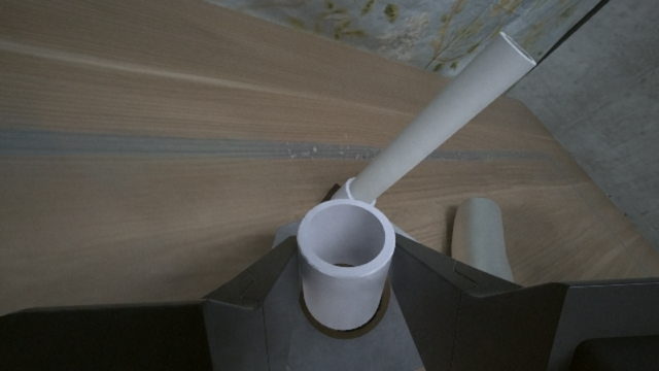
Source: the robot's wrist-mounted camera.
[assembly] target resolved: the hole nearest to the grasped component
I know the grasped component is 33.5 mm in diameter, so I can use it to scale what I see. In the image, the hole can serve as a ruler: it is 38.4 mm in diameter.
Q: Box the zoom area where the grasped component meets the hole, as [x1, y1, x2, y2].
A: [240, 171, 440, 371]
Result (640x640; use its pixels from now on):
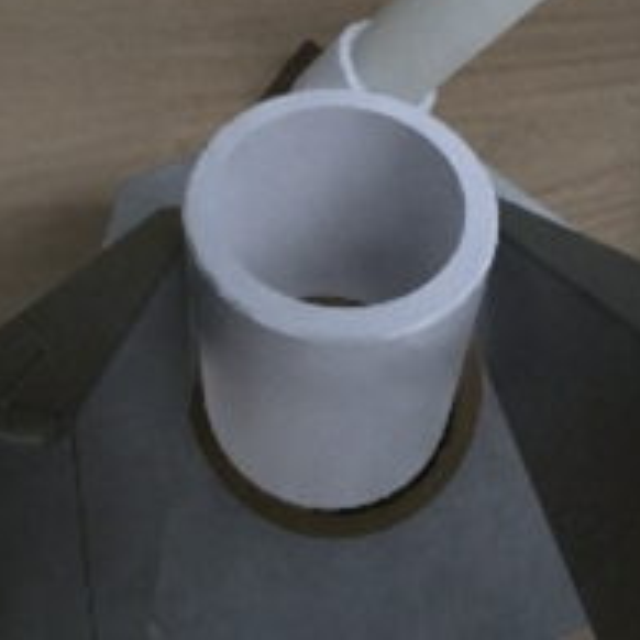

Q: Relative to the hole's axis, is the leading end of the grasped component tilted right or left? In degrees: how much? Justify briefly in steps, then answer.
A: Leading end at (326, 380)
30 mm back along its center line: (335, 254)
If it were straight, that would be at (305, 347)
The difference has a component of 30.5 px right
At about 8.95 px/mm, that's 30.5 / 8.95 = 3.4 mm
Its tail end leans asin(3.4 / 30) = 7° that way, so its leading end points left
Answer: 7° left

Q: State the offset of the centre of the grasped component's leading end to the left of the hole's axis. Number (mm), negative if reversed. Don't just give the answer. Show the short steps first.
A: Leading end at (326, 380), hole at (331, 368)
Gap along the axis ≈ 8.3 mm
Pushed straight in, it lands at (330, 387)
Its miss has a component of 0.8 px left
Scale that way ≈ 6.77 px/mm
Offset = 0.8 / 6.77 = 0.1 mm
Answer: 0.1

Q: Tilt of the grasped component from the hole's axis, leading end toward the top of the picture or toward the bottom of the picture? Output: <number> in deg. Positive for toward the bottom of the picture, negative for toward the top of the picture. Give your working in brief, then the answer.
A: Leading end at (326, 380)
30 mm back along its center line: (335, 254)
If it were straight, that would be at (305, 347)
The difference has a component of 95.9 px toward the top of the picture
At about 9.17 px/mm, that's 95.9 / 9.17 = 10.5 mm
Its tail end leans asin(10.5 / 30) = 20° that way, so its leading end points toward the bottom of the picture
Answer: 20

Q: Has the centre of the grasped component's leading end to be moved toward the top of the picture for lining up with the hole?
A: yes

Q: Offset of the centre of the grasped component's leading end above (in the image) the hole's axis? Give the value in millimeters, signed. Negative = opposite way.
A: -2.7
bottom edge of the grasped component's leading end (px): (331, 510)
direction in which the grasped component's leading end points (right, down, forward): [0.00, 0.74, 0.67]
